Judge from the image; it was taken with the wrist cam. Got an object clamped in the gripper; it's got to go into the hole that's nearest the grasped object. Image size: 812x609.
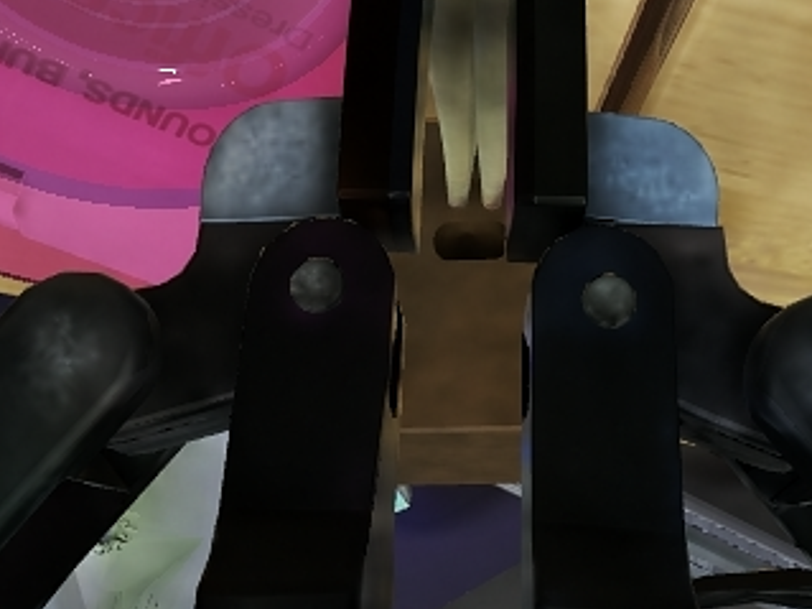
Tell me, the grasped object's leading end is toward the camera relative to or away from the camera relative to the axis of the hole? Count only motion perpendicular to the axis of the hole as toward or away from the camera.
away
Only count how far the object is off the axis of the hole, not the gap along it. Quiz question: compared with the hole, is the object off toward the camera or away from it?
Away from it
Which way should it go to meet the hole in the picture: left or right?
Left
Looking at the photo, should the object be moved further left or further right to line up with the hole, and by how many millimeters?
Further left, 2 mm
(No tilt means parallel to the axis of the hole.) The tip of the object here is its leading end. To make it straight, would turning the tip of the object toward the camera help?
Yes
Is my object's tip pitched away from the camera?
Yes.
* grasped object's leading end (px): x=475, y=201
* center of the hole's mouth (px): x=471, y=240
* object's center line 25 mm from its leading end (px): x=475, y=174
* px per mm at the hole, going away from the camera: 4.5
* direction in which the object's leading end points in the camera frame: [-0.03, 0.28, 0.96]
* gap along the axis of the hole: 2 mm
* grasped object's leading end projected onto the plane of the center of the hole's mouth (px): x=475, y=205
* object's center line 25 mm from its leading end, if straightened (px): x=465, y=136
